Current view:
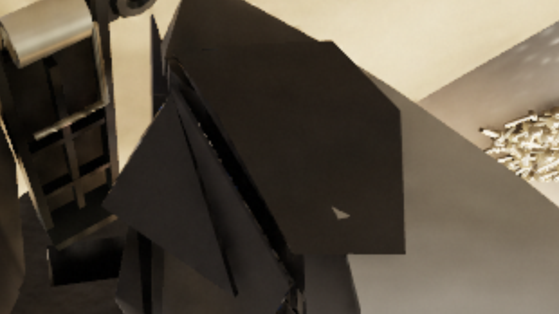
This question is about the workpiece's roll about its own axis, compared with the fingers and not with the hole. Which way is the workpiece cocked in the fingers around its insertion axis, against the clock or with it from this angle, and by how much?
Against the clock, 27°

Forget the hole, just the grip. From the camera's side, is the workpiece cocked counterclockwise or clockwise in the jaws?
counterclockwise

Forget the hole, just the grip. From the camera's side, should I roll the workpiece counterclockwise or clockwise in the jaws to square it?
clockwise

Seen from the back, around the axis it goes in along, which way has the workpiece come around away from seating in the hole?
Counterclockwise

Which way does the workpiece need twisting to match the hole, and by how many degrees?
Clockwise, 21°

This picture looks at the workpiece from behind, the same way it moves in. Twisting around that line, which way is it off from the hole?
Counterclockwise.

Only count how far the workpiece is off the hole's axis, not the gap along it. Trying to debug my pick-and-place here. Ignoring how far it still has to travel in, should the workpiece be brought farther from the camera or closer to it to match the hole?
Closer

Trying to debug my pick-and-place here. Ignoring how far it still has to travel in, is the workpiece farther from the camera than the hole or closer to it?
Farther

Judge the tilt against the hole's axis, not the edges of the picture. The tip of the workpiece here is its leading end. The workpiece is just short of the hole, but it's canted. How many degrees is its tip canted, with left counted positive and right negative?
-4°

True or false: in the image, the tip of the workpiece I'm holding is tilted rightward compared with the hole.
True

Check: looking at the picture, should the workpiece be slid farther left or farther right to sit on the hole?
Farther right
